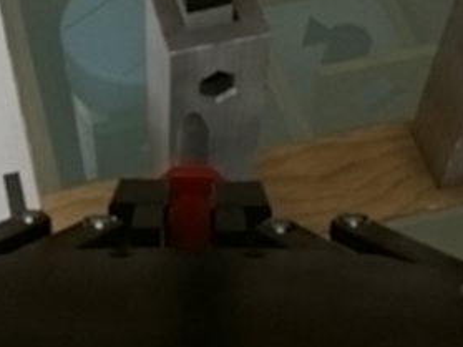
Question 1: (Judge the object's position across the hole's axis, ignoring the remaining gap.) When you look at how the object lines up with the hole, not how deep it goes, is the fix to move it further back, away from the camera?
No
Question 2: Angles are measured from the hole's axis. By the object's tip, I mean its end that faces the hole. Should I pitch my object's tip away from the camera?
No.
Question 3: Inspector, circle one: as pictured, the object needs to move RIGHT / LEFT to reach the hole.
Right
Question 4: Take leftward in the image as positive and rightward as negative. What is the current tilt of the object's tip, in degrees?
-11°
